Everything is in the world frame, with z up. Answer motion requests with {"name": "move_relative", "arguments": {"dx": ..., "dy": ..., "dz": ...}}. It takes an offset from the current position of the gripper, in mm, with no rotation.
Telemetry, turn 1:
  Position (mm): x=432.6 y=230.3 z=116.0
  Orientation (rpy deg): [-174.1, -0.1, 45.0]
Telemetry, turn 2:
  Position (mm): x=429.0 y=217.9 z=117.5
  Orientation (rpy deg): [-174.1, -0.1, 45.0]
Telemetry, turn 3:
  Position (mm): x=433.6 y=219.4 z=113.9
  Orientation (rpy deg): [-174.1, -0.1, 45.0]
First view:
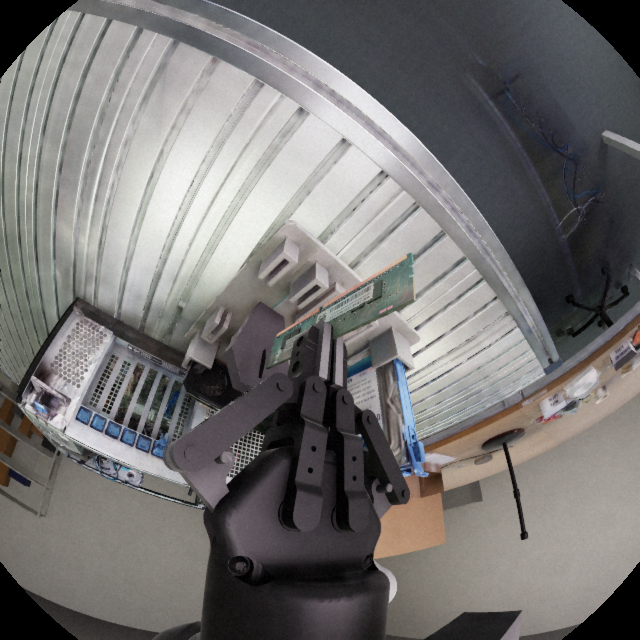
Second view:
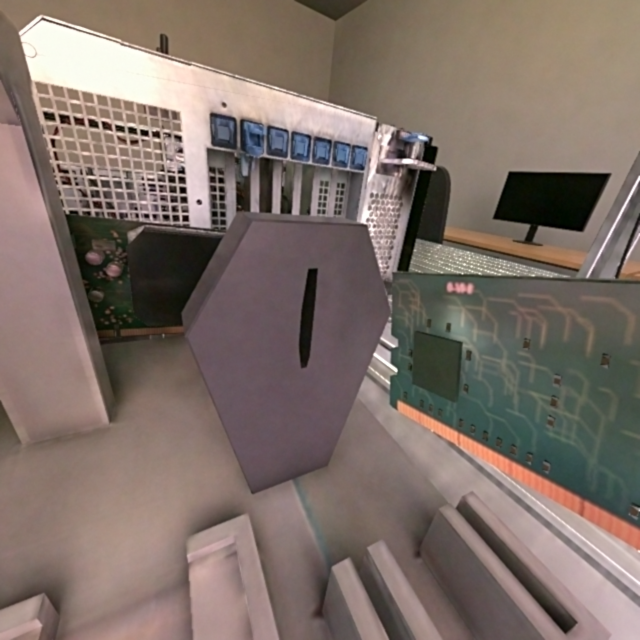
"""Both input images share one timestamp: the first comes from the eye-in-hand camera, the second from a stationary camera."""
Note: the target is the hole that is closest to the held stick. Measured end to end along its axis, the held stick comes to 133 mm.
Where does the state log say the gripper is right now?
x=433.6 y=219.4 z=113.9
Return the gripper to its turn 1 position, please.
{"name": "move_relative", "arguments": {"dx": -1.0, "dy": 10.9, "dz": 2.1}}
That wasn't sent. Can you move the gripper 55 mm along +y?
{"name": "move_relative", "arguments": {"dx": 0.0, "dy": 55.0, "dz": 0.0}}
